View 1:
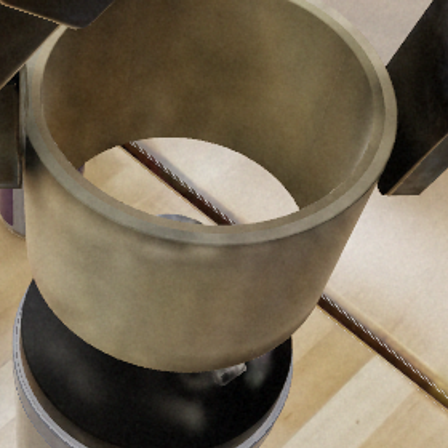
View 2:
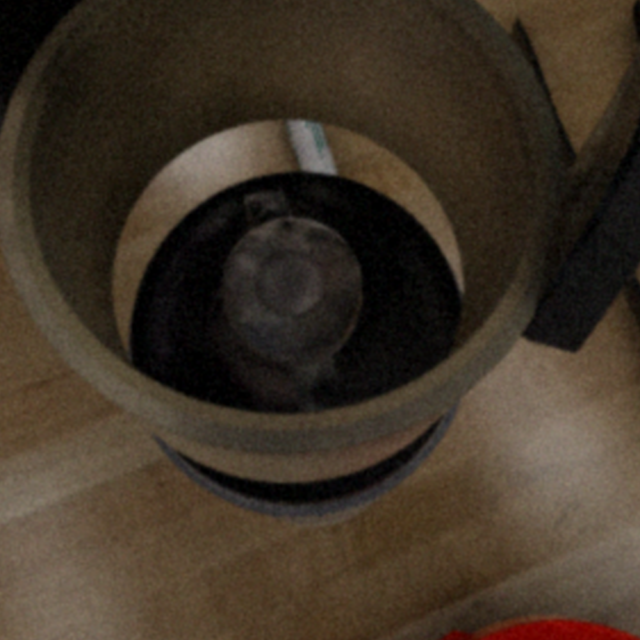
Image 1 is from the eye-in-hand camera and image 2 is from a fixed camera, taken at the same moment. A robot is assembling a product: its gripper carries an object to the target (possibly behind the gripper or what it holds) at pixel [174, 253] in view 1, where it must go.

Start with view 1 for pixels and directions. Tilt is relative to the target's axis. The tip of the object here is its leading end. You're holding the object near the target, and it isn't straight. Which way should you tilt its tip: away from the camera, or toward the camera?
toward
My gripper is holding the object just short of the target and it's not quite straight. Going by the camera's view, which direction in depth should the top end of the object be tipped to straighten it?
Away from the camera
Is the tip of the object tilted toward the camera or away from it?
away
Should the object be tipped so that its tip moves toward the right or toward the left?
Its tip should move toward the left.
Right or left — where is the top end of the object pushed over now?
It is pushed over to the left.
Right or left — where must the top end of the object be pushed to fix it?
It must be pushed to the right.
